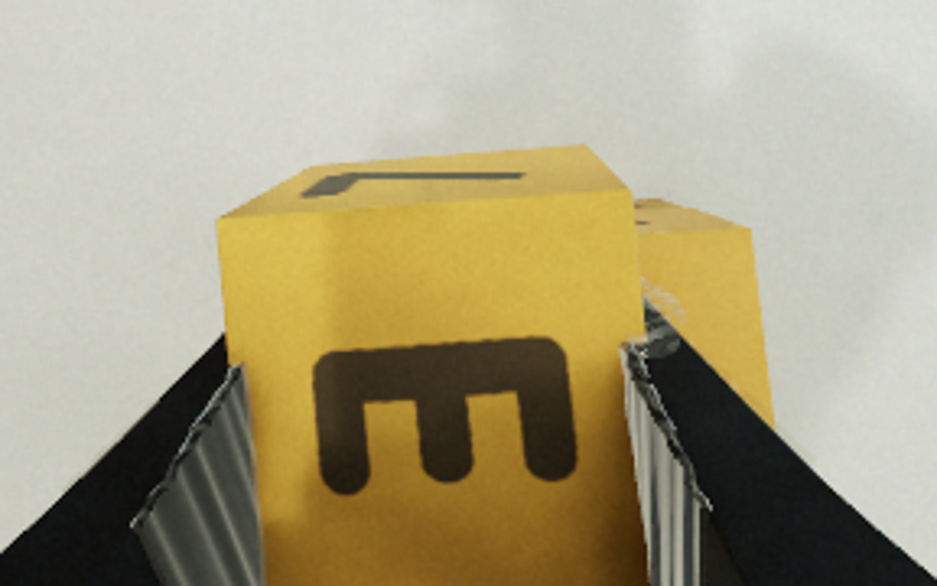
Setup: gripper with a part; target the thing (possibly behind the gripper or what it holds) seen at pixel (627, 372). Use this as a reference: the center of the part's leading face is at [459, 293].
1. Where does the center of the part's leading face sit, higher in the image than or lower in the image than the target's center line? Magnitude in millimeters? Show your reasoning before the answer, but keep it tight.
Leading end at [459, 293], target at [627, 372]
Gap along the axis ≈ 10.2 mm
Pushed straight on, it lands at [462, 283]
Its miss has a component of 84.5 px up in the image
Scale that way ≈ 5.52 px/mm
Offset = 84.5 / 5.52 = 15.3 mm
So: 15.3 mm higher
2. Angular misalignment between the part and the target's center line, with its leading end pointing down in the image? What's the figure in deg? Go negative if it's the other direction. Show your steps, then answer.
Leading end at [459, 293]
30 mm back along its center line: [447, 355]
If it were straight, that would be at [445, 332]
The difference has a component of 23.0 px down in the image
At about 7.35 px/mm, that's 23.0 / 7.35 = 3.1 mm
Its back end leans asin(3.1 / 30) = 6° that way, so its leading end points up in the image
So: -6
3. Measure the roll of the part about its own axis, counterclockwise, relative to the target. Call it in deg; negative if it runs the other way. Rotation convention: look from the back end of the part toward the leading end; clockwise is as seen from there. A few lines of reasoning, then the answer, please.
Across its leading end, its midline runs from [323, 300] to [600, 285]
Matched to the target, that would run from [323, 300] to [600, 285]
So it's rolled about 0°
So: 0
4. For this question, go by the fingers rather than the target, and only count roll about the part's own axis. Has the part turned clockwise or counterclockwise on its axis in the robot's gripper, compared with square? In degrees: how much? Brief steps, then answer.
Across its leading end, its midline runs from [323, 300] to [600, 285]
Square in the fingers, that would run from [323, 302] to [600, 282]
So it's rolled about 1° clockwise
So: 1° clockwise
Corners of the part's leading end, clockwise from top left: [311, 164], [587, 143], [614, 427], [335, 436]
